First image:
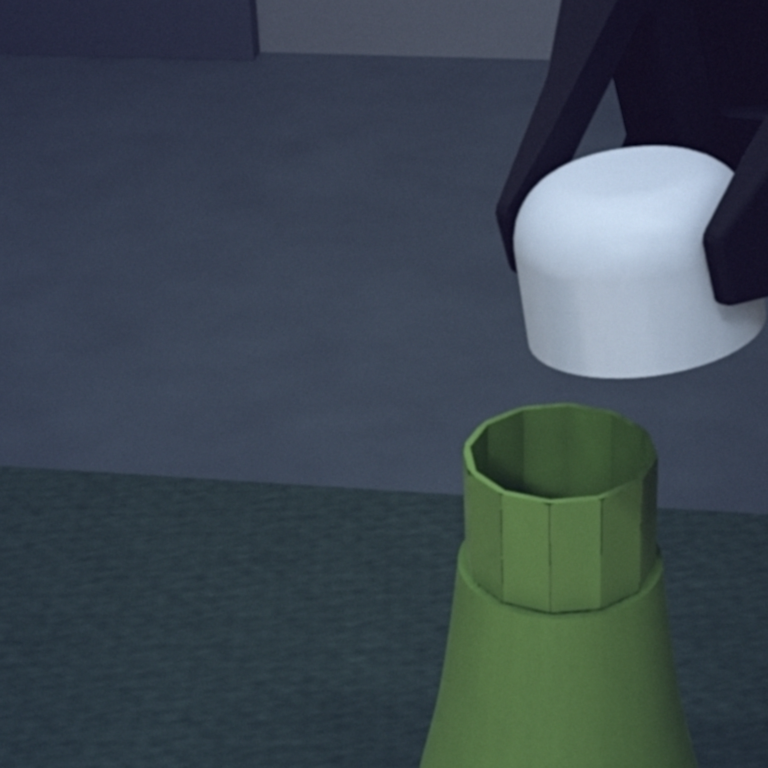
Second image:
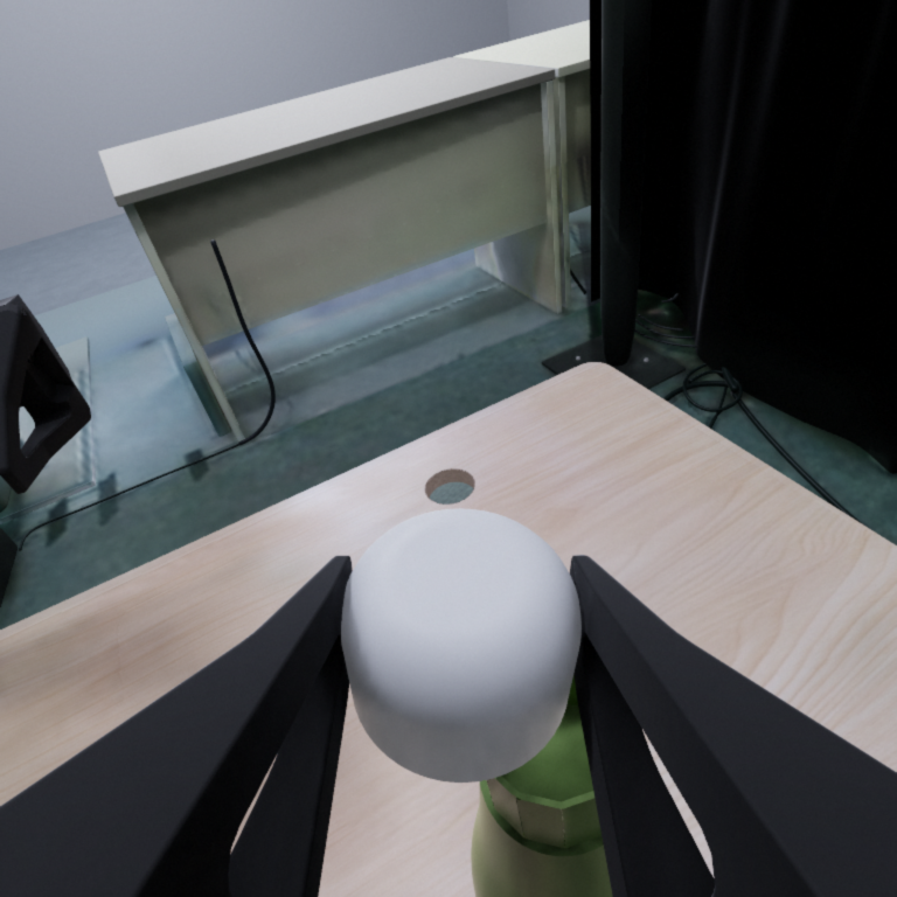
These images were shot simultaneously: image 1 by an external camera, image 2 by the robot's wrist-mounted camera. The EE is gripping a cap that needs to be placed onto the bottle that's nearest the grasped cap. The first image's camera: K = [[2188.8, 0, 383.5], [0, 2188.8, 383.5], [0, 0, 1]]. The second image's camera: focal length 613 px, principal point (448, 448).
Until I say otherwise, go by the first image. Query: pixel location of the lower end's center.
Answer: (646, 327)

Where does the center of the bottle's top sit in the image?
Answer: (559, 451)

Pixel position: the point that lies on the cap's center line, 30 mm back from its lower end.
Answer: (625, 172)

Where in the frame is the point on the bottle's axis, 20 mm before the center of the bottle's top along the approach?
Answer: (559, 360)

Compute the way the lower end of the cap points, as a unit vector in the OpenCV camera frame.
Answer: [0.17, 0.90, 0.40]

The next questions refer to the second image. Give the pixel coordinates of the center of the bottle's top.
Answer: (551, 720)

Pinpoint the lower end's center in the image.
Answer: (459, 669)

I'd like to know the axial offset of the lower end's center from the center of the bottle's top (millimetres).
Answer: 30.9 mm

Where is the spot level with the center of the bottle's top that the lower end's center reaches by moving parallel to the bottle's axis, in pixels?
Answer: (478, 739)

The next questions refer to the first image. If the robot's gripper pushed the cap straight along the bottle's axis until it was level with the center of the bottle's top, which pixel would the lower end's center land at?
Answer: (643, 471)

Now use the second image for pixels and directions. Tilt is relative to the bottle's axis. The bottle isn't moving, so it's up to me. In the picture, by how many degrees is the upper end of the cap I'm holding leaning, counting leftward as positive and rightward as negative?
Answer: -9.0°

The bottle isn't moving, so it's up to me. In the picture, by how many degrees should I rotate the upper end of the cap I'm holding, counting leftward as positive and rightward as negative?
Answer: 9.0°

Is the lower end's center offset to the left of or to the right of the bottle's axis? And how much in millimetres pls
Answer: left, 17.4 mm

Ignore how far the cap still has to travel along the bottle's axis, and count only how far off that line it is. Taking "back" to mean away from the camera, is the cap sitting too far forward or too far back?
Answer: too far forward

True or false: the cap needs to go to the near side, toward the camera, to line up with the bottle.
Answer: False

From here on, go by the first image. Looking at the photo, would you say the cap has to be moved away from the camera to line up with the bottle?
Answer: Yes

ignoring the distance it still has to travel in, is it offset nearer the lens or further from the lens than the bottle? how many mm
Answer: nearer the lens, 7.0 mm
